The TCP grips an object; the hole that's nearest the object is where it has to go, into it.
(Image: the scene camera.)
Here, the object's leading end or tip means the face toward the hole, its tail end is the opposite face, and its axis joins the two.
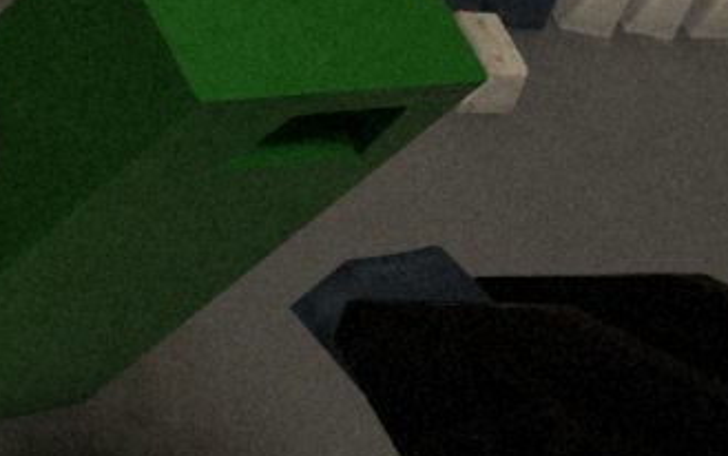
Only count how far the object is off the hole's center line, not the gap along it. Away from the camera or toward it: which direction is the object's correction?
Toward the camera.
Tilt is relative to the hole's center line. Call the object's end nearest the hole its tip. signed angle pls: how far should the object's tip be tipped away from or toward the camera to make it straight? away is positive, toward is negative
-6°
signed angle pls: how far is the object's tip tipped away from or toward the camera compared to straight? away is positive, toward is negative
+6°
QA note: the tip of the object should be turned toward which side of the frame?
Right
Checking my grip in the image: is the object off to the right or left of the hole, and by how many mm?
Left, 3.0 mm
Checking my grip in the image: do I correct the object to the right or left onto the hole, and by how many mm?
Right, 3.0 mm
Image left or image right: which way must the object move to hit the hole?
Image right
